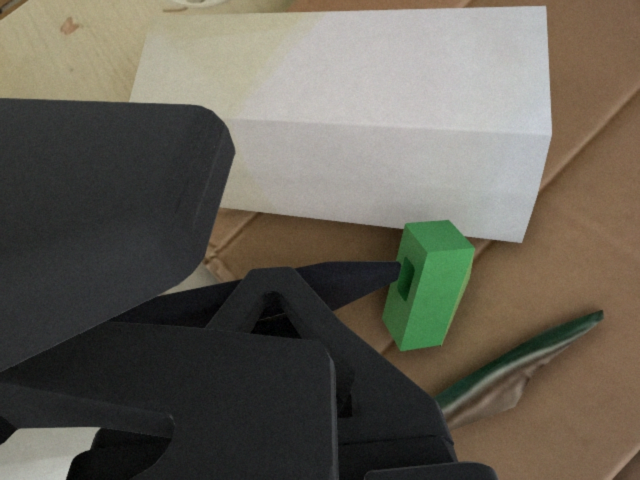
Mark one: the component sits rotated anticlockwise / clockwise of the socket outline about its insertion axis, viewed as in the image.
clockwise

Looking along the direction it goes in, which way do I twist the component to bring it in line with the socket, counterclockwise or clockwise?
Twist it 9° counterclockwise.

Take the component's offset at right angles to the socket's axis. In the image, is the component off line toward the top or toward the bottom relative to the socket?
Toward the top

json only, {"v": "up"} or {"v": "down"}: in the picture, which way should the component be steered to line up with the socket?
{"v": "down"}

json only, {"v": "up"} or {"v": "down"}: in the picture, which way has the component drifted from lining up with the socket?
{"v": "up"}

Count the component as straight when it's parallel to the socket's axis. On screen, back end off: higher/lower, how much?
Lower, 7°

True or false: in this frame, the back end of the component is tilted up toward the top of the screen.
False

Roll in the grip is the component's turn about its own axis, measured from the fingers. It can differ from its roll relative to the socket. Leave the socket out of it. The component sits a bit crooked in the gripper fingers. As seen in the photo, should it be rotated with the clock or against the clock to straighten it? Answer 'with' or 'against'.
against

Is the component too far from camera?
No

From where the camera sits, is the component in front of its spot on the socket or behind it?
in front

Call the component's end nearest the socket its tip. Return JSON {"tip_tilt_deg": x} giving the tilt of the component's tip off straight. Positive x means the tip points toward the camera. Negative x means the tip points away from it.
{"tip_tilt_deg": 4}

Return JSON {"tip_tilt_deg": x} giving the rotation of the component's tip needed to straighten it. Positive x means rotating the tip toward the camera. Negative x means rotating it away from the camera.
{"tip_tilt_deg": -4}
